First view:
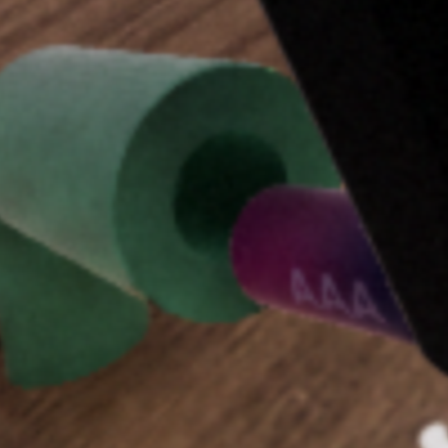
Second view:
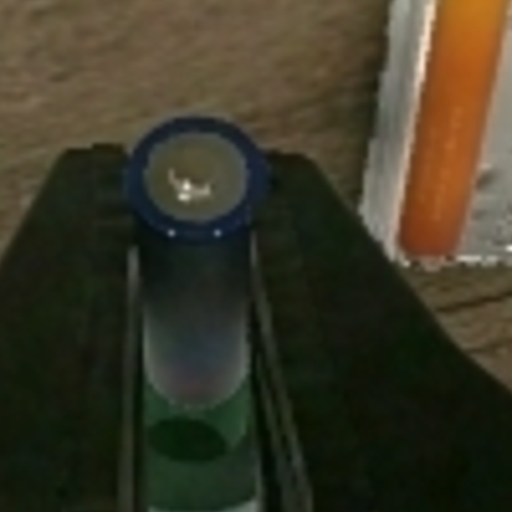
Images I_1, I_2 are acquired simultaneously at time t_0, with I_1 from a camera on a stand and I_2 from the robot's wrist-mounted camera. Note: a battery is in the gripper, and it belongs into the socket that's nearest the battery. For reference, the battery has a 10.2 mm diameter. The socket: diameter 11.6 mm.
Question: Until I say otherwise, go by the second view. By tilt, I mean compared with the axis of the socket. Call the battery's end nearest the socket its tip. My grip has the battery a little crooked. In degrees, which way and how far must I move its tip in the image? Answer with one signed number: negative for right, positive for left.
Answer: 3.2°

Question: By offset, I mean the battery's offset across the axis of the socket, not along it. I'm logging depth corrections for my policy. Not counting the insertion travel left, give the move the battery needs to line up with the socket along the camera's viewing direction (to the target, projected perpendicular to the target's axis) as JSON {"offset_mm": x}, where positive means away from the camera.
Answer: {"offset_mm": -3.3}

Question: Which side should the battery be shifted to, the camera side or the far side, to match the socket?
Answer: The camera side, 3.3 mm.

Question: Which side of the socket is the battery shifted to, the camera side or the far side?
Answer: The far side, 3.3 mm.

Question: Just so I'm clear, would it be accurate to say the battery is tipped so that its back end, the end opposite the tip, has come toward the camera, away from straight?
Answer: Yes
